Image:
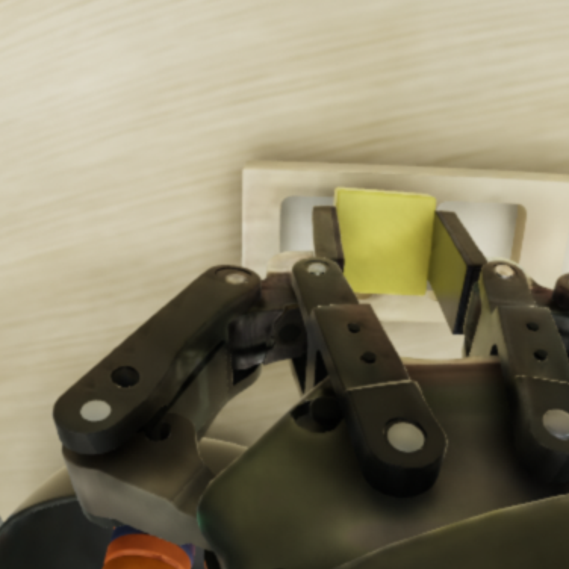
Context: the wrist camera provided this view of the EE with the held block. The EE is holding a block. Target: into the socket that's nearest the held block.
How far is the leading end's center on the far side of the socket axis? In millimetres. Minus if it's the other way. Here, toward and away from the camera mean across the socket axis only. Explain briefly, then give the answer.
Leading end at (377, 238), socket at (329, 249)
Gap along the axis ≈ 7.0 mm
Pushed straight in, it lands at (374, 231)
Its miss has a component of 4.9 px toward the camera
Scale that way ≈ 2.83 px/mm
Offset = 4.9 / 2.83 = 1.7 mm
Answer: -1.7
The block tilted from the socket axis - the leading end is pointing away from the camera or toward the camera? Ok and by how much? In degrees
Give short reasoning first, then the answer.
Leading end at (377, 238)
10 mm back along its center line: (383, 244)
If it were straight, that would be at (382, 249)
The difference has a component of 4.4 px toward the camera
At about 3.07 px/mm, that's 4.4 / 3.07 = 1.4 mm
Its rear end leans asin(1.4 / 10) = 8° that way, so its leading end points away from the camera
Answer: 8 degrees away
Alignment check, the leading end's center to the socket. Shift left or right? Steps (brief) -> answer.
Leading end at (377, 238), socket at (329, 249)
Gap along the axis ≈ 7.0 mm
Pushed straight in, it lands at (374, 231)
Its miss has a component of 48.9 px right
Scale that way ≈ 3.01 px/mm
Offset = 48.9 / 3.01 = 16.2 mm
Answer: left
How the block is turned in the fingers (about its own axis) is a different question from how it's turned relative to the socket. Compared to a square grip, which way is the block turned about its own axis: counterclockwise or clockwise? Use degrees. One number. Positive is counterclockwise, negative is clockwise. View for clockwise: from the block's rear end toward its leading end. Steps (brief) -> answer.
Across its leading end, its midline runs from (373, 285) to (382, 190)
Square in the fingers, that would run from (374, 285) to (380, 189)
So it's rolled about 2° clockwise
Answer: -2
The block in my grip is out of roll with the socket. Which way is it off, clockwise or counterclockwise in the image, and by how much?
Clockwise, by 2°.
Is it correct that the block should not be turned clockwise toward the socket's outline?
Yes
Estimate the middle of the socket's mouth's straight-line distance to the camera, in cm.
18.8 cm
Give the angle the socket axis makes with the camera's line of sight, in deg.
21
